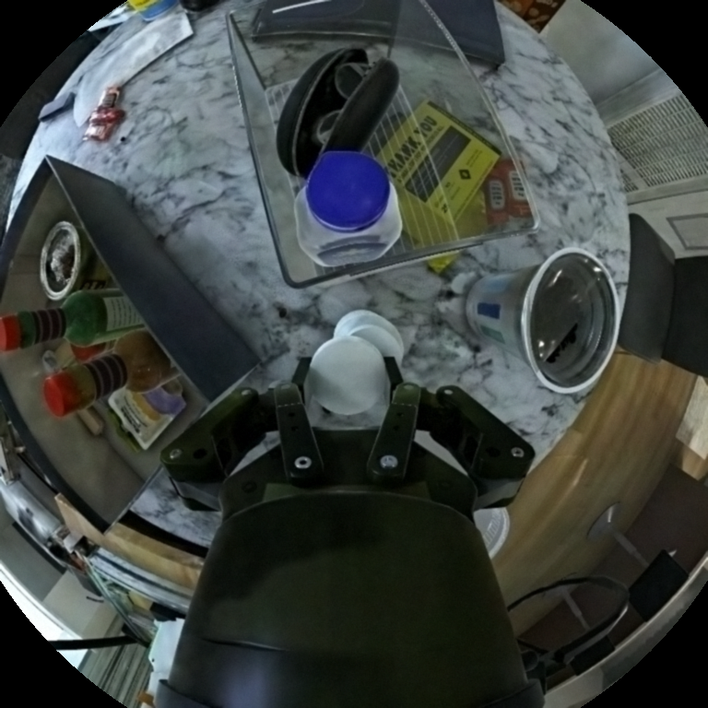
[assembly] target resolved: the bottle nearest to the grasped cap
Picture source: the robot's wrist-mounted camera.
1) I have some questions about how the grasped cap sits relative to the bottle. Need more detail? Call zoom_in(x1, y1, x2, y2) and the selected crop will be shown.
zoom_in(270, 250, 460, 440)
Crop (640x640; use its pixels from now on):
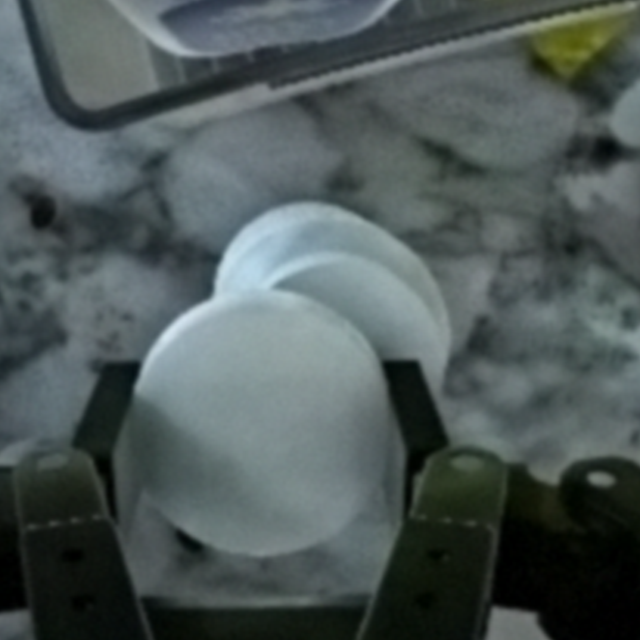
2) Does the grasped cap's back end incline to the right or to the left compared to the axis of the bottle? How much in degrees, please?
0°
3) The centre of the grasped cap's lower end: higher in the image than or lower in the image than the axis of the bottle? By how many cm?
0.67 cm lower
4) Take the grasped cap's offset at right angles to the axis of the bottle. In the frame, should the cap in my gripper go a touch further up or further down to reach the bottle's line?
up
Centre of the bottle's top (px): (339, 369)
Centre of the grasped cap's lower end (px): (261, 414)
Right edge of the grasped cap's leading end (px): (389, 413)
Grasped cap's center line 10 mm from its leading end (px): (262, 433)
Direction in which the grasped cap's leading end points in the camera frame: [-0.03, -0.26, 0.97]
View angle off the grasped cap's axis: 19°
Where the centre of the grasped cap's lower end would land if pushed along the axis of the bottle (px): (261, 404)
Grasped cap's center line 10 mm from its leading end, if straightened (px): (262, 430)
